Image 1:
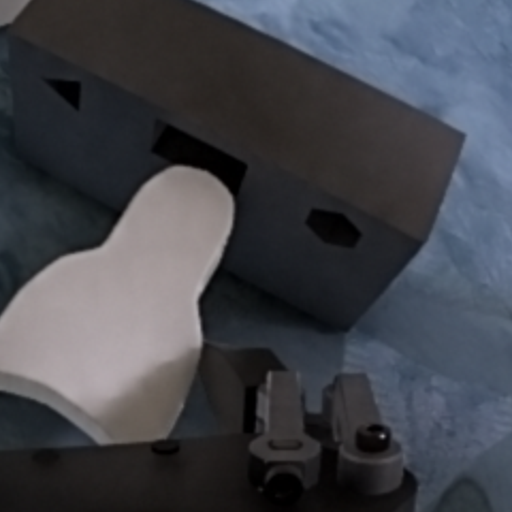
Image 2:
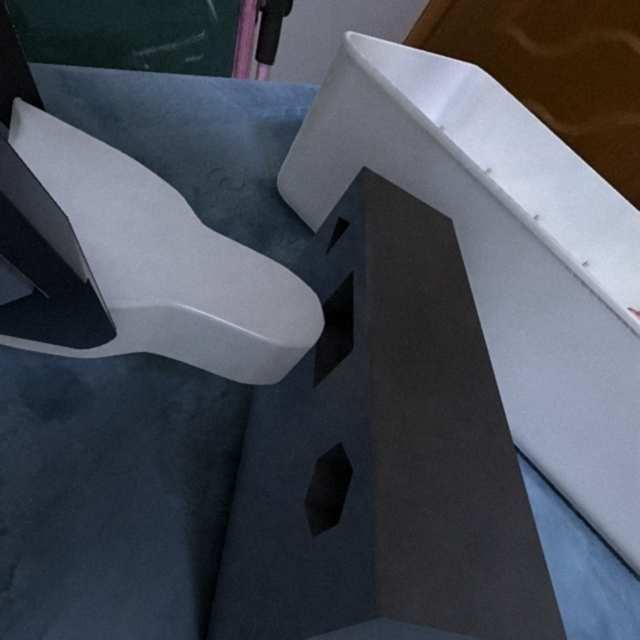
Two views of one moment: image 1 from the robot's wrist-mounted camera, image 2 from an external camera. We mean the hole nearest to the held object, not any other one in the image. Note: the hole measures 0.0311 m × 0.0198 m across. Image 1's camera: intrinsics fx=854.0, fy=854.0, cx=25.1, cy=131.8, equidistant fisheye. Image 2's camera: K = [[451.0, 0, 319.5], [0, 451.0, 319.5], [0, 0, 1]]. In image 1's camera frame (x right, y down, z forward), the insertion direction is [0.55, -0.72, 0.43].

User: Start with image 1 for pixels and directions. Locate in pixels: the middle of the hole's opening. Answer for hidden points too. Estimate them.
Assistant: [197, 157]
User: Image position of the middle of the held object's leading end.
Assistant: [204, 186]
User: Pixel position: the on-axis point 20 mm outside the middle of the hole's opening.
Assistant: [166, 207]
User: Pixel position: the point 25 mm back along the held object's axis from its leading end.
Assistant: [164, 250]
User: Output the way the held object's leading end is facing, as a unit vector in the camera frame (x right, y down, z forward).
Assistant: [0.55, -0.70, 0.45]
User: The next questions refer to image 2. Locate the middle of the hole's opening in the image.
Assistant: [333, 327]
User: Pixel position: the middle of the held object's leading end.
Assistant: [308, 341]
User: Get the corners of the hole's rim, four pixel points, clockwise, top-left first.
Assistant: [353, 269], [353, 349], [312, 389], [319, 309]
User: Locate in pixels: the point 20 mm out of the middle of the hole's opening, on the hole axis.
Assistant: [270, 298]
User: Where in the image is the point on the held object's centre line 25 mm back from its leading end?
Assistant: [224, 303]
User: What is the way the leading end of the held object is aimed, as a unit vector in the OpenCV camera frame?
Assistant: [0.85, 0.41, 0.34]
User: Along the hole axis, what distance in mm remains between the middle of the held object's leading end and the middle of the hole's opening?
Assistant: 6 mm
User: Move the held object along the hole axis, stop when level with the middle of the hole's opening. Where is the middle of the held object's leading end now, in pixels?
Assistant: [326, 349]
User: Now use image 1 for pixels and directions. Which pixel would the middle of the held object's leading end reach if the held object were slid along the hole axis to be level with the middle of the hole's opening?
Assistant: [213, 172]
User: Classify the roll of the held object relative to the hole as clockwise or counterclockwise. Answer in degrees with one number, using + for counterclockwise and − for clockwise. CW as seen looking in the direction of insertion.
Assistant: 1
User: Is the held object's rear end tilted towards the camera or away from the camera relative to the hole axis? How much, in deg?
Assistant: 1° towards
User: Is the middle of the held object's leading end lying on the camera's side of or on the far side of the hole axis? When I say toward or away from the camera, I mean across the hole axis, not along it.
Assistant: far side
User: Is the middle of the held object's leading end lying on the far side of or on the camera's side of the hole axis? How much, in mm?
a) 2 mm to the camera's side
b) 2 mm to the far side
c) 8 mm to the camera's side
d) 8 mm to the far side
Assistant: b
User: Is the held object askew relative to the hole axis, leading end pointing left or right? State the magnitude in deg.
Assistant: 1° right
